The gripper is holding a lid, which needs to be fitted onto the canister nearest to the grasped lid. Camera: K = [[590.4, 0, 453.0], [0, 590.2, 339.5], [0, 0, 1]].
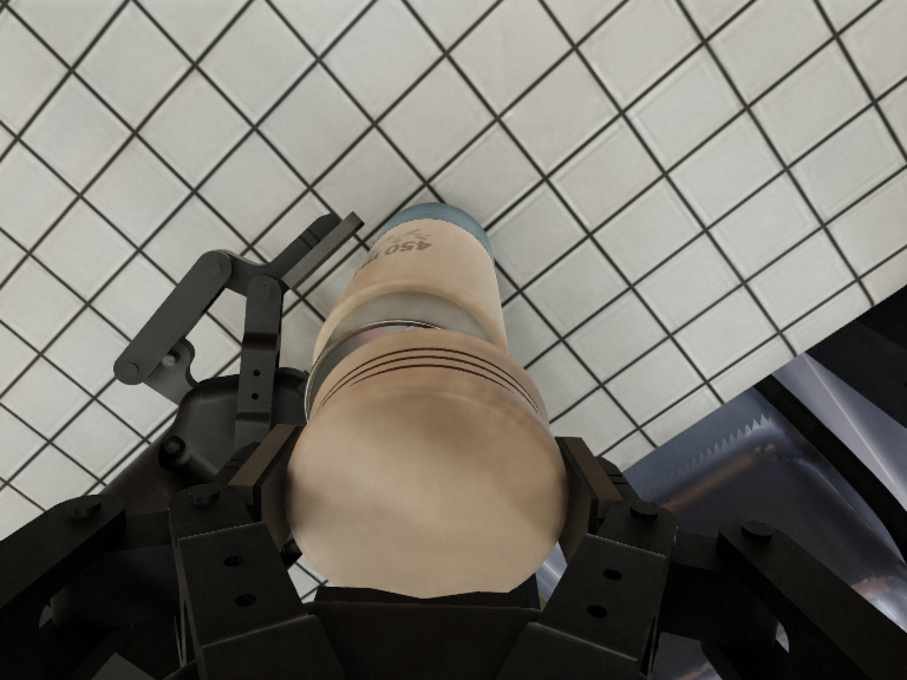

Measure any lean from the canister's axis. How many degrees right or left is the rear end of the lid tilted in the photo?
2° right.

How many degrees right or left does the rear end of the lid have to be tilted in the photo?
2° left.

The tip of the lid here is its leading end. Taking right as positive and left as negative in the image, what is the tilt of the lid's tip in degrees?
-2°

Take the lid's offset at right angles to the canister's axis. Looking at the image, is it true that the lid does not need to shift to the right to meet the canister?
Yes

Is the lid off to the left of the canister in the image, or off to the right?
It's off to the right.

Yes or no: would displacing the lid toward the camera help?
Yes

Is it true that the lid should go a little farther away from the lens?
No

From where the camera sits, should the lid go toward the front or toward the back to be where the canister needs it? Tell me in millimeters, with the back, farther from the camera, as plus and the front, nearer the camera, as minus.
-2 mm
